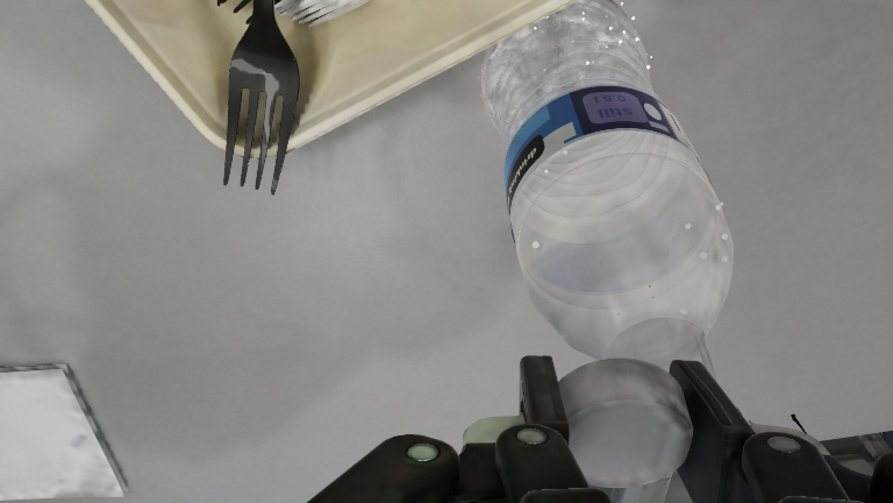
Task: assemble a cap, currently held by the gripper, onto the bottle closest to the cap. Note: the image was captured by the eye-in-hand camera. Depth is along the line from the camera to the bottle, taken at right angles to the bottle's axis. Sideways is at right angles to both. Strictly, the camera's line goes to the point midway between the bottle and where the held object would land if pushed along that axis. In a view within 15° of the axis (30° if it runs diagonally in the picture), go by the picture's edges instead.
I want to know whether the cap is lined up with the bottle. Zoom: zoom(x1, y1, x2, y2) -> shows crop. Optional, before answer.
zoom(350, 73, 780, 503)
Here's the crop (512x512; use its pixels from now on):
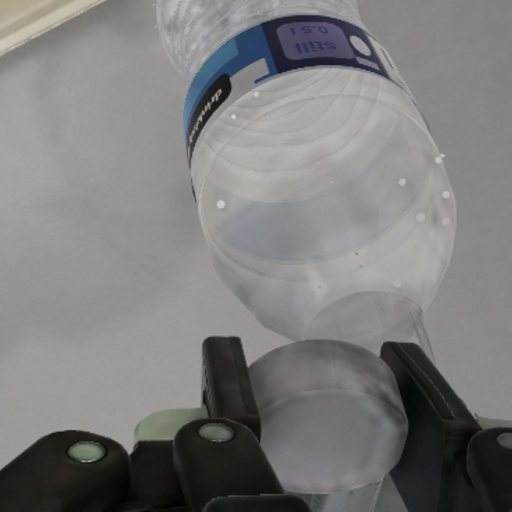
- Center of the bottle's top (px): (376, 366)
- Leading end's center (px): (313, 392)
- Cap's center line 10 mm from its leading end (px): (322, 437)
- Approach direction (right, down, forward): [-0.02, -0.62, 0.79]
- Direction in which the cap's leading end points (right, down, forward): [0.04, -0.61, 0.79]
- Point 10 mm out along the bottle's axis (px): (389, 405)
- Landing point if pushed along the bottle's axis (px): (301, 343)
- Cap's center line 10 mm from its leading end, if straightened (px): (325, 437)

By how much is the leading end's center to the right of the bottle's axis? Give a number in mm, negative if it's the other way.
-13

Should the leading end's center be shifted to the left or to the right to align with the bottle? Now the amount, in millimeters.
13 mm right

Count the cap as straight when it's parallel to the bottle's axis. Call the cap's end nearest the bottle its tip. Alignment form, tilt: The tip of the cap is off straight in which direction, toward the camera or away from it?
The tip is off straight by 2° away from the camera.

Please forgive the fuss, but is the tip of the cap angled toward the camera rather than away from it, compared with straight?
No

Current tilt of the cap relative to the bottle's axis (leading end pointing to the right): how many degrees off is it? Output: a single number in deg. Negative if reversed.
3

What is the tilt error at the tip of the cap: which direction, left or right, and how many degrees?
Right, 3°

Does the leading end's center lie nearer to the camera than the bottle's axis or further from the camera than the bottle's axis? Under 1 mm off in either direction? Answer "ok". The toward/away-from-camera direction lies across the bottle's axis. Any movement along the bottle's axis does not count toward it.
Nearer

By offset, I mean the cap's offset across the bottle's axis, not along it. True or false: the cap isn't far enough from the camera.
True
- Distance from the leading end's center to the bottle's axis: 17 mm
